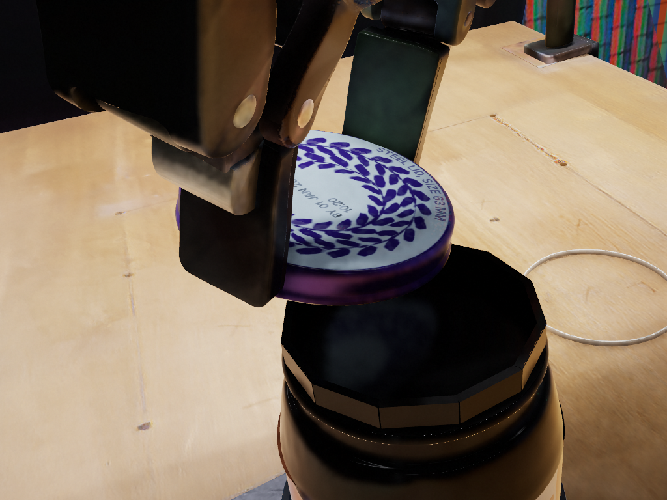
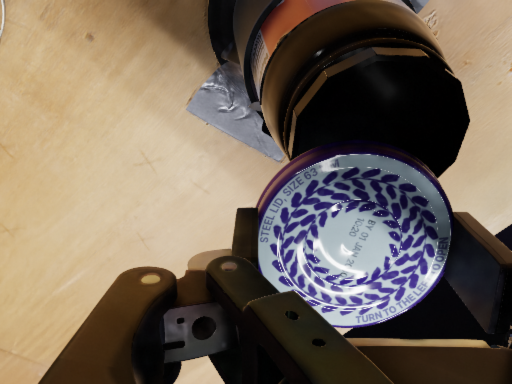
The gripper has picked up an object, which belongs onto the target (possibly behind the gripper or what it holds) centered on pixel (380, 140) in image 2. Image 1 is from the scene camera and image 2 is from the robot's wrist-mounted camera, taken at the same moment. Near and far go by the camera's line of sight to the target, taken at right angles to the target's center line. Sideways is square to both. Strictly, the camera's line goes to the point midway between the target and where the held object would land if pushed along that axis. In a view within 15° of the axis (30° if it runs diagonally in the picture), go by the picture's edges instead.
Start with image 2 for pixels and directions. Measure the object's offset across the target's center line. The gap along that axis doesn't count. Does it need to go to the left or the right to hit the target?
right

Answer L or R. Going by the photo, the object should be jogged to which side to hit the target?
R

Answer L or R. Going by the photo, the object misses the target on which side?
L

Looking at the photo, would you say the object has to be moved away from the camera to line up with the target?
No

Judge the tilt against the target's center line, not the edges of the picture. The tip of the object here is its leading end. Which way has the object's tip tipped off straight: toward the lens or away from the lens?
Away from the lens, by 15.1°.

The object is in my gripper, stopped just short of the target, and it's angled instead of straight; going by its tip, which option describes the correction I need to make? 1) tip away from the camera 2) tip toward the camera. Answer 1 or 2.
2
